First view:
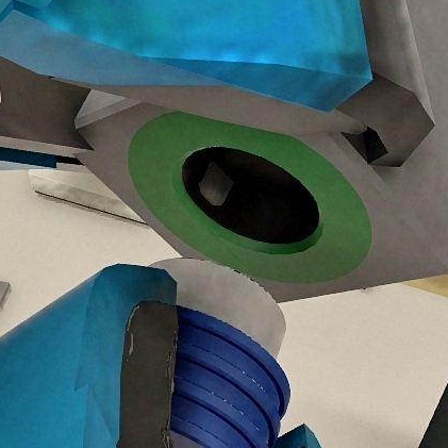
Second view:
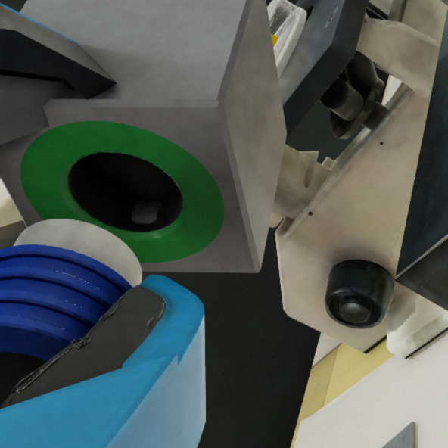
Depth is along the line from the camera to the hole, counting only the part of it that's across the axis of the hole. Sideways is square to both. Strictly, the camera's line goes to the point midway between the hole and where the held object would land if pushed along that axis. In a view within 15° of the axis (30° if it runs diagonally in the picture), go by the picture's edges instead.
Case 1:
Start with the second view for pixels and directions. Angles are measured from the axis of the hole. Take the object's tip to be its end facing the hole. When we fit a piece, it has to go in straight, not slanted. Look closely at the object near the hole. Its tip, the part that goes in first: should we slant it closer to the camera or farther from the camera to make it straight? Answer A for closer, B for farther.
A

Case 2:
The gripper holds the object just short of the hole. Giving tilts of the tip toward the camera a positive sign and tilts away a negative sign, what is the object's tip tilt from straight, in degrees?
-5°

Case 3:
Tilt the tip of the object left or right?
Left

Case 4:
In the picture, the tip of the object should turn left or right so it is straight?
left

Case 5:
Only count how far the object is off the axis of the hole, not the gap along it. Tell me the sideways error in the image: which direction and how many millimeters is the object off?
Left, 4.7 mm

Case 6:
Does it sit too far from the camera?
No.

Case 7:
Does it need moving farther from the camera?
Yes.
